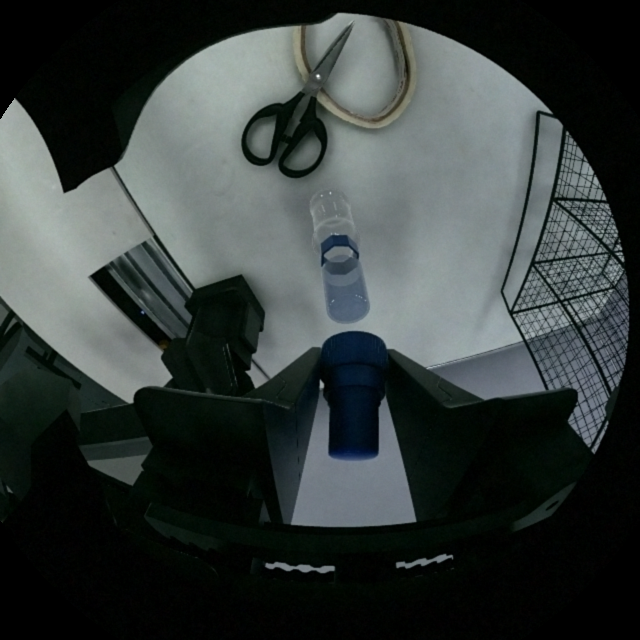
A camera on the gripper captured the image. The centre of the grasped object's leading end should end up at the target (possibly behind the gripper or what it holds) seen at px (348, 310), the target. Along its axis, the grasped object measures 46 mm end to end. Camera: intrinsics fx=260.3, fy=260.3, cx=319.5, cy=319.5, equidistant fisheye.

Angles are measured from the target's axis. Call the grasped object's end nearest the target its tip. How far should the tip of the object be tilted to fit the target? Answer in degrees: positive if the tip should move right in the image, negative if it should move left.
-6°

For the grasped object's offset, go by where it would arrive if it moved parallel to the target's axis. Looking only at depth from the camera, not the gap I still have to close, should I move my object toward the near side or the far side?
Toward the near side.
